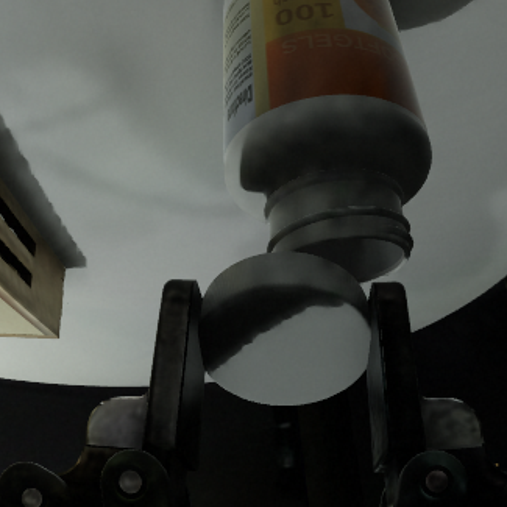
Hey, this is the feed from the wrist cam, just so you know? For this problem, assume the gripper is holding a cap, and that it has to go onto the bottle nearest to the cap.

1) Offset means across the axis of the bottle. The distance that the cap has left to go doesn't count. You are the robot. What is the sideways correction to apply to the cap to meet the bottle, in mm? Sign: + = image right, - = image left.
+15 mm
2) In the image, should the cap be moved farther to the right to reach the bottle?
Yes
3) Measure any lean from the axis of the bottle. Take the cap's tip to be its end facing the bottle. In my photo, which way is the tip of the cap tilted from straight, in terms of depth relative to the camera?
Away from the camera
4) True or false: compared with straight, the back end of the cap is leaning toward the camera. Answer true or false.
true
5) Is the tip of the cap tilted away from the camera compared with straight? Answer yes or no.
yes
